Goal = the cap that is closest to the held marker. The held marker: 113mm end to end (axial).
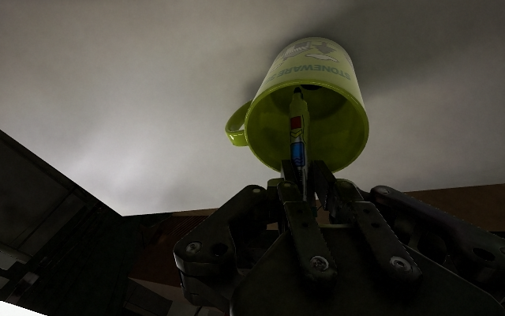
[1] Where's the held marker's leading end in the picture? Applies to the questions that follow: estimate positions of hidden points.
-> [297, 87]
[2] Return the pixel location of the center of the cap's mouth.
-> [310, 84]
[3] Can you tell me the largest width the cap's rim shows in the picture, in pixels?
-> 18 px
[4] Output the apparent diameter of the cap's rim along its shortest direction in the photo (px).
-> 10 px
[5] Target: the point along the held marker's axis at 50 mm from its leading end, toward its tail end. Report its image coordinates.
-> [300, 142]
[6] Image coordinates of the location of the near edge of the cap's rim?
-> [311, 79]
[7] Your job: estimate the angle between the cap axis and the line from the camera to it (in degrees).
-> 59°
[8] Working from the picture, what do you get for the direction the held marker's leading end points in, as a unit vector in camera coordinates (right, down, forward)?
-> [0.00, -0.98, 0.22]
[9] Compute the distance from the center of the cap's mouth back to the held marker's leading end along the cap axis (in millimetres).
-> 5 mm
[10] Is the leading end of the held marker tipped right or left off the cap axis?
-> left
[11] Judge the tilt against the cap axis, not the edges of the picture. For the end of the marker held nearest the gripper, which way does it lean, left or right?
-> right
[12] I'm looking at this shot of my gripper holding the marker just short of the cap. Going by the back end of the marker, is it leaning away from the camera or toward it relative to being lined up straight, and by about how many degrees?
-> Toward the camera, 2°
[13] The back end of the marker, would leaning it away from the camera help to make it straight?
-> Yes
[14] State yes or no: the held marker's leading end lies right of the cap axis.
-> no
